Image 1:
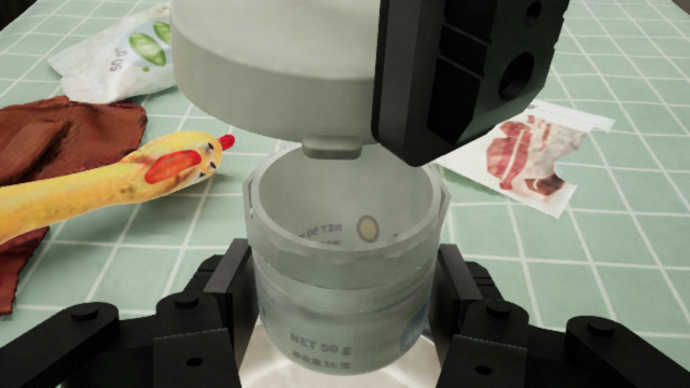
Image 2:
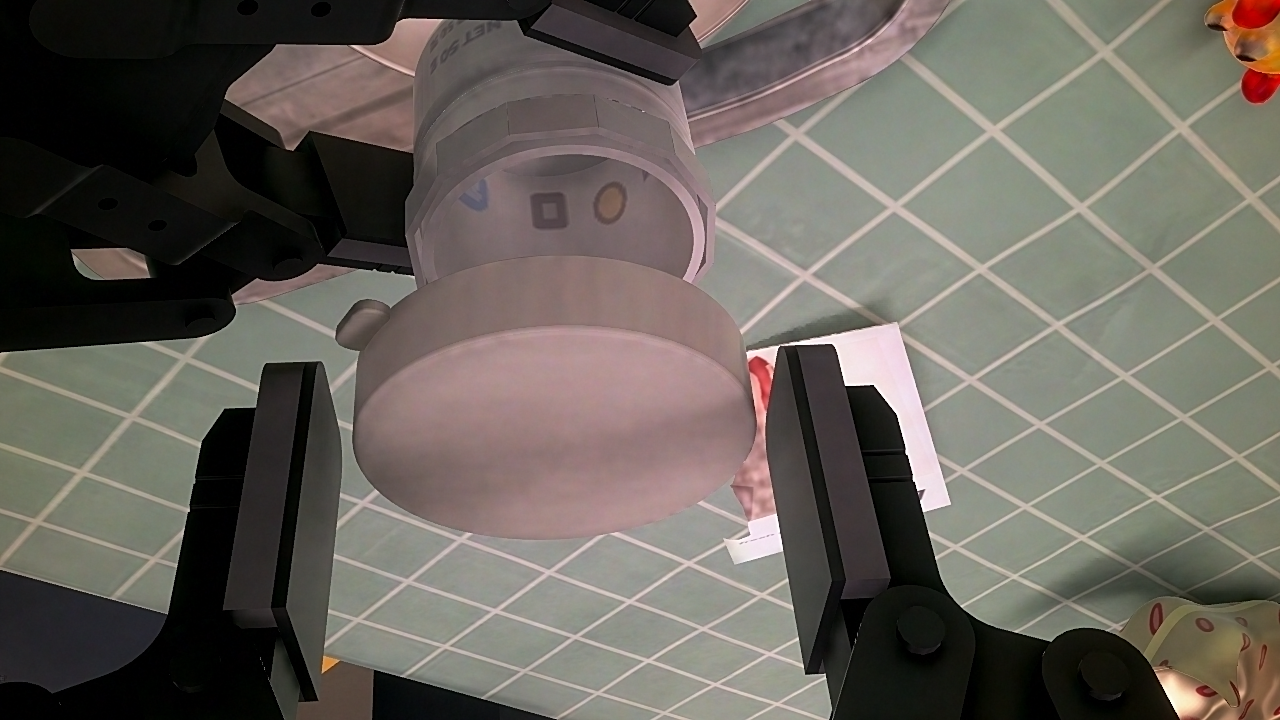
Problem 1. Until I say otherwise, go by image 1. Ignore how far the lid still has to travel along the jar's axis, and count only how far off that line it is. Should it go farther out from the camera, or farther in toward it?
Farther out from the camera, 11 mm.
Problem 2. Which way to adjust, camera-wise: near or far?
Far.
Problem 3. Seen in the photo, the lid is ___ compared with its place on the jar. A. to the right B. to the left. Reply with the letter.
B
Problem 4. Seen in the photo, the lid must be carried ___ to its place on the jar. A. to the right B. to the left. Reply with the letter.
A
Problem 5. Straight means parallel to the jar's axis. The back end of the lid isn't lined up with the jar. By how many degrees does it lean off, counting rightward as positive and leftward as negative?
+5°
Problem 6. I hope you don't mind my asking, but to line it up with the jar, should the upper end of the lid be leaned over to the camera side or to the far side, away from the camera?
Camera side
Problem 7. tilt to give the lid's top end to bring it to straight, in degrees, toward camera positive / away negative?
+2°
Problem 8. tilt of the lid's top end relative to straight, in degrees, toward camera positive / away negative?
-2°
